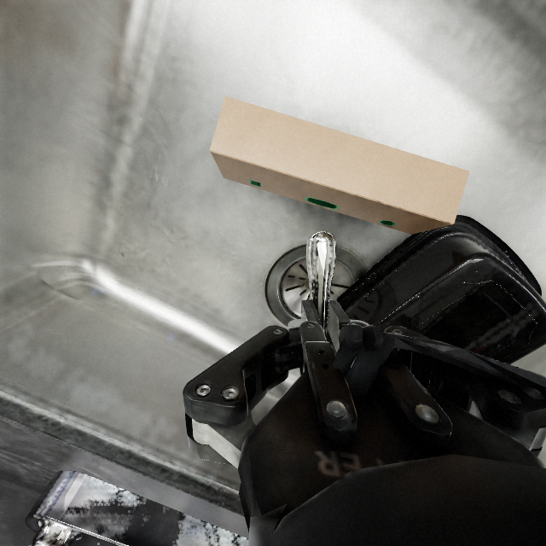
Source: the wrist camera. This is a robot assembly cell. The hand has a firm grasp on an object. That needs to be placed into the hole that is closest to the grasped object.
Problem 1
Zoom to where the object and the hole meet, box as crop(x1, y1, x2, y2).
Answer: crop(240, 180, 400, 340)
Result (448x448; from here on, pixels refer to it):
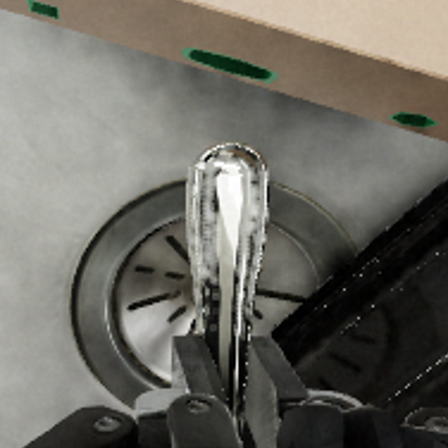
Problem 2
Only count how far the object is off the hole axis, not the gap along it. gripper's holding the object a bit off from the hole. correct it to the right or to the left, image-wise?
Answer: to the left
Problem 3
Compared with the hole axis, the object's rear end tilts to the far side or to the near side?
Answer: Far side
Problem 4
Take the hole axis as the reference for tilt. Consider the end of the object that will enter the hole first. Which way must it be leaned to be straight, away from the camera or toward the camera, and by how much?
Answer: Away from the camera, 8°
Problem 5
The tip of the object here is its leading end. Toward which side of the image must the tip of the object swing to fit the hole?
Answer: Right
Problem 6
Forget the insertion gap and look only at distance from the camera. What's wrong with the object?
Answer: Too close to the camera.
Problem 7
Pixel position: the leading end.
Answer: [228, 140]
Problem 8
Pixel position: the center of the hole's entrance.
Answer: [229, 65]
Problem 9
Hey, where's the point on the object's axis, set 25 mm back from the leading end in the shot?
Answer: [226, 239]
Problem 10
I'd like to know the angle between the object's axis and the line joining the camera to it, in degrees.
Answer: 86
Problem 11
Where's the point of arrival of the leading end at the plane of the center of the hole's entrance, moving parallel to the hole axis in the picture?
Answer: [251, 63]
